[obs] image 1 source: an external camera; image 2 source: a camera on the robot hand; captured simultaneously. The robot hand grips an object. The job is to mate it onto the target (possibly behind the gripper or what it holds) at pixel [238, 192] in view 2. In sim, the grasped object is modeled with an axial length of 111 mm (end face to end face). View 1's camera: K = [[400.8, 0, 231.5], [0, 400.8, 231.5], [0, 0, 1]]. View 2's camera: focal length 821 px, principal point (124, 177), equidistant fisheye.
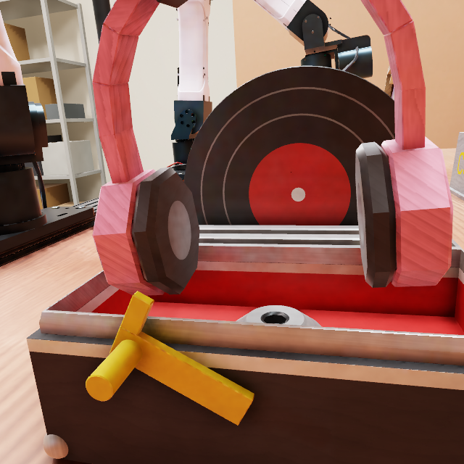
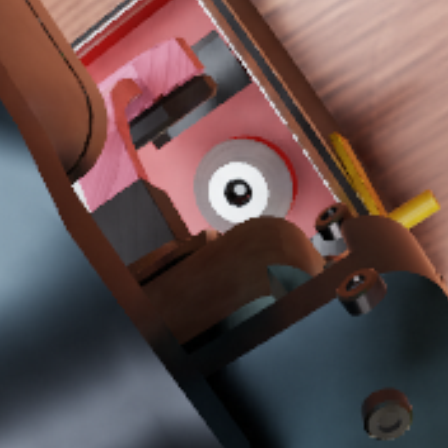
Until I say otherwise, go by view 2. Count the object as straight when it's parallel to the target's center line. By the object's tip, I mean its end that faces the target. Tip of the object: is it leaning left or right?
Left.

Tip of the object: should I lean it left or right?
Right.
